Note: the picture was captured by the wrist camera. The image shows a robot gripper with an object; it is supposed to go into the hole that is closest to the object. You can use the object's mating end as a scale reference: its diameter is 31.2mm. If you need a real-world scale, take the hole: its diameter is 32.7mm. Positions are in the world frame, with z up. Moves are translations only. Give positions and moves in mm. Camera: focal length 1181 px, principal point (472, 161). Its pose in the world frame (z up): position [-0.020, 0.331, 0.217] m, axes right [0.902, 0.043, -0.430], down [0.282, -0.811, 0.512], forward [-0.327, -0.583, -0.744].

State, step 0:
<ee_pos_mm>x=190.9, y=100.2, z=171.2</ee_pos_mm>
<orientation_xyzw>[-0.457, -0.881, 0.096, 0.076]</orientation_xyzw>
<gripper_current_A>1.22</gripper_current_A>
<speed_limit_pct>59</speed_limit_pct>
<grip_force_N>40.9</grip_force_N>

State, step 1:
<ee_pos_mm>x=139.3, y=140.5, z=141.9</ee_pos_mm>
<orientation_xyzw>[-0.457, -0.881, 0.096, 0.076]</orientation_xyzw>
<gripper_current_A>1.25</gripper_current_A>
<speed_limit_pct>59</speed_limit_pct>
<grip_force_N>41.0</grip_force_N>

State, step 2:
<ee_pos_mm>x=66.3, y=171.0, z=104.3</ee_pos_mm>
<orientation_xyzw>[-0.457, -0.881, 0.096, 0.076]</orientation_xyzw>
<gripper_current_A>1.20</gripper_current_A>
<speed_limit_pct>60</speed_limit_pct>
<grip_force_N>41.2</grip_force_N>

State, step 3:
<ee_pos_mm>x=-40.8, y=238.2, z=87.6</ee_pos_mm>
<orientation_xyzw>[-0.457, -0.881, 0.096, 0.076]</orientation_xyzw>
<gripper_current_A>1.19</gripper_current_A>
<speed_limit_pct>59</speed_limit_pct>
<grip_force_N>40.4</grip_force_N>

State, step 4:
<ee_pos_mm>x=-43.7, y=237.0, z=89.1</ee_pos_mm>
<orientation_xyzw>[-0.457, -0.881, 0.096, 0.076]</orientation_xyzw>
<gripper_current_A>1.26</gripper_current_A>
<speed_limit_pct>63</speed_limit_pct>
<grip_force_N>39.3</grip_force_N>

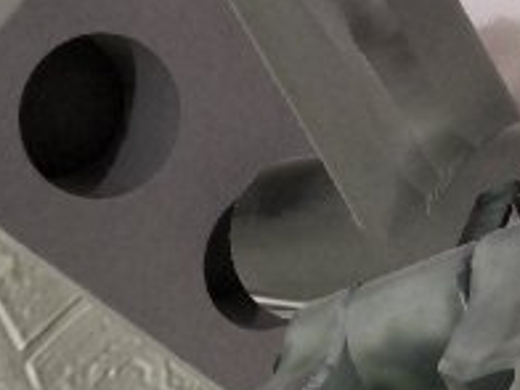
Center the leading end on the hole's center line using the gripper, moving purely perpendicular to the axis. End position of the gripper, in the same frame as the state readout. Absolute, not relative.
x=-35.7, y=223.3, z=83.9
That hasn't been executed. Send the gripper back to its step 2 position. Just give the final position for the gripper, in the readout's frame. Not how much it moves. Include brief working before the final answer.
Now at x=-43.7, y=237.0, z=89.1
Move by x=110.0, y=-66.0, z=15.2
x: -43.7 + 110.0 = 66.3
y: 237.0 - 66.0 = 171.0
z: 89.1 + 15.2 = 104.3
Answer: x=66.3, y=171.0, z=104.3
